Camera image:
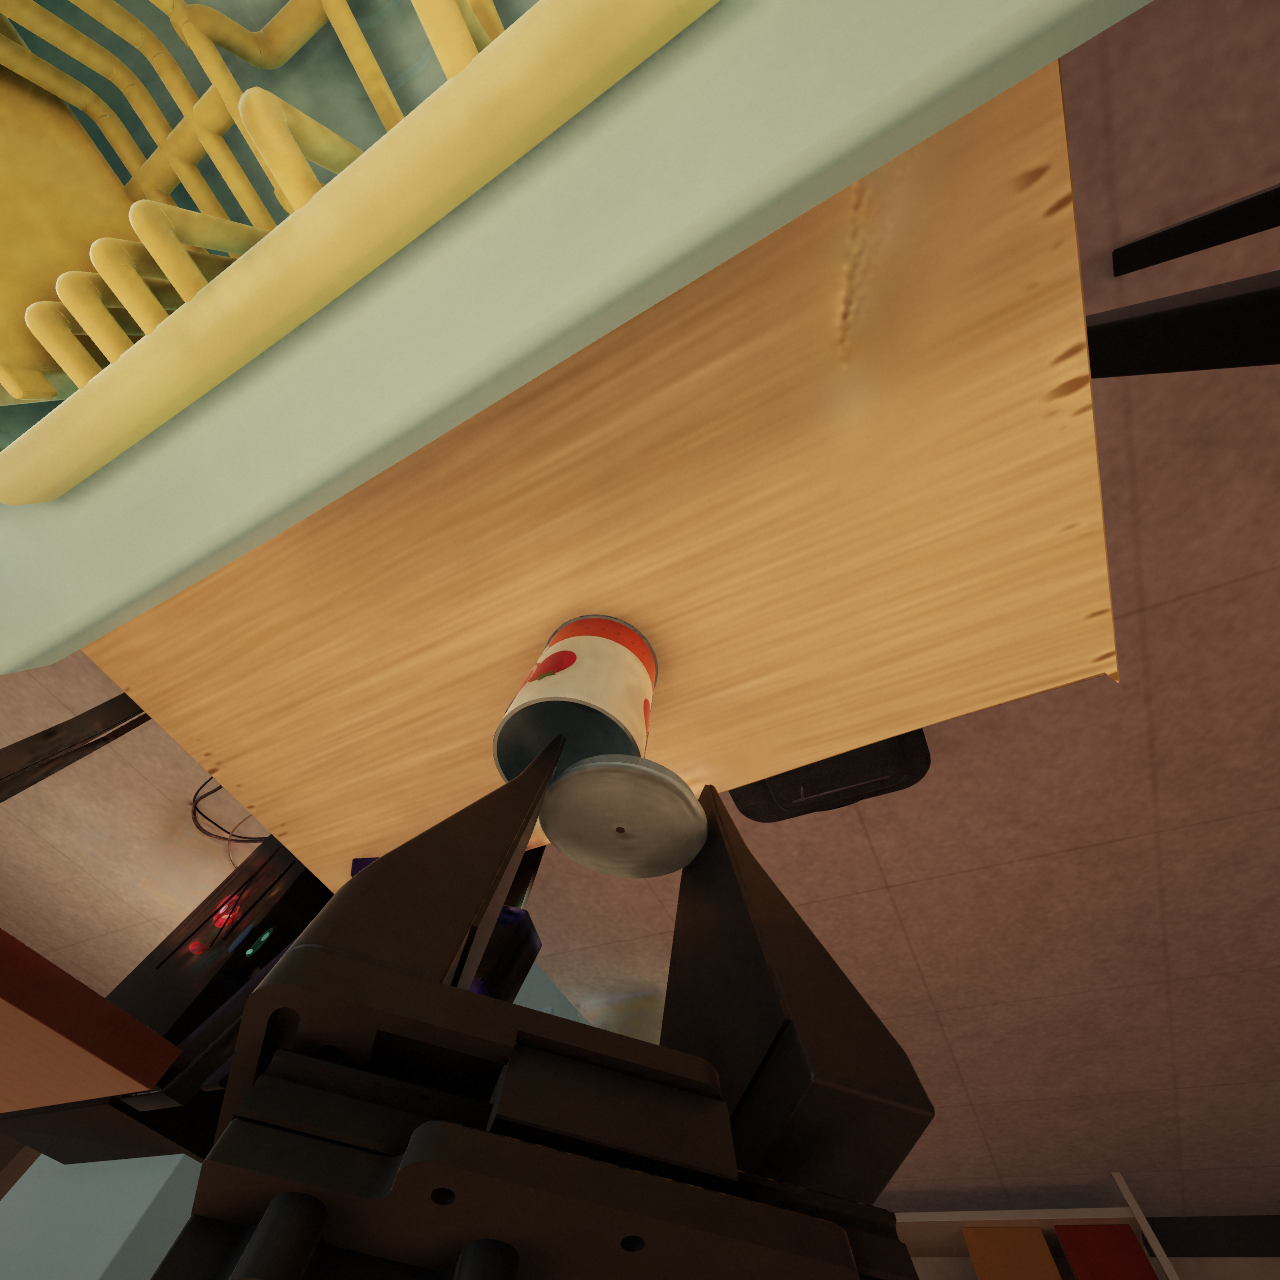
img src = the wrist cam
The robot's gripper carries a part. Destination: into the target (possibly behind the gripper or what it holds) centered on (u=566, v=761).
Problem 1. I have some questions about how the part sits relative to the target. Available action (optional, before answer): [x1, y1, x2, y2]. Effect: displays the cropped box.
[440, 590, 850, 1000]
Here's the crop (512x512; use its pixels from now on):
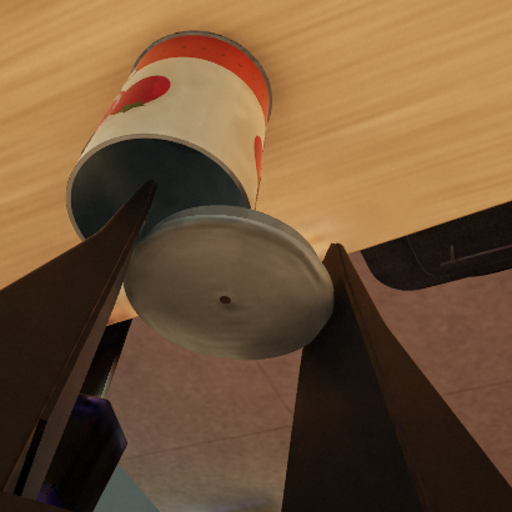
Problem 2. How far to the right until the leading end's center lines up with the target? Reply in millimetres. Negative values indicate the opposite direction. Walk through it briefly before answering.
Leading end at x=231, y=270, target at x=158, y=213
Gap along the axis ≈ 7.7 mm
Pushed straight in, it lands at x=235, y=246
Its miss has a component of 82.8 px to the right
Scale that way ≈ 4.25 px/mm
Offset = 82.8 / 4.25 = 19.5 mm
So: -19.5
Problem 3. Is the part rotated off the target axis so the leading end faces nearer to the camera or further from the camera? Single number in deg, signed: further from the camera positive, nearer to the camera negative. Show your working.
If it were straight, the part would be seen about 46° from end-on
It's seen about 52° from end-on
Its back end leans 52 - 46 = 6° further from the camera, so its leading end points nearer to the camera
So: -6
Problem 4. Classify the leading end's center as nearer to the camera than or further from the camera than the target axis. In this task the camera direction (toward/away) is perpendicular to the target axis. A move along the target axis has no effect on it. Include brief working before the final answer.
Leading end at x=231, y=270, target at x=158, y=213
Gap along the axis ≈ 7.7 mm
Pushed straight in, it lands at x=235, y=246
Its miss has a component of 12.5 px further from the camera
Scale that way ≈ 3.24 px/mm
Offset = 12.5 / 3.24 = 3.9 mm
So: Further
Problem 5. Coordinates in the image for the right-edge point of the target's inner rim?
x=245, y=236
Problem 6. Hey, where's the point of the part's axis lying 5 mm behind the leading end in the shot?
x=227, y=289
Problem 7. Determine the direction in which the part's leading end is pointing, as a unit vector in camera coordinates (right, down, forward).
[0.12, -0.52, 0.84]
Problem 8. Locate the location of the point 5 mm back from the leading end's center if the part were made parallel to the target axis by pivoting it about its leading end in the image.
x=228, y=287
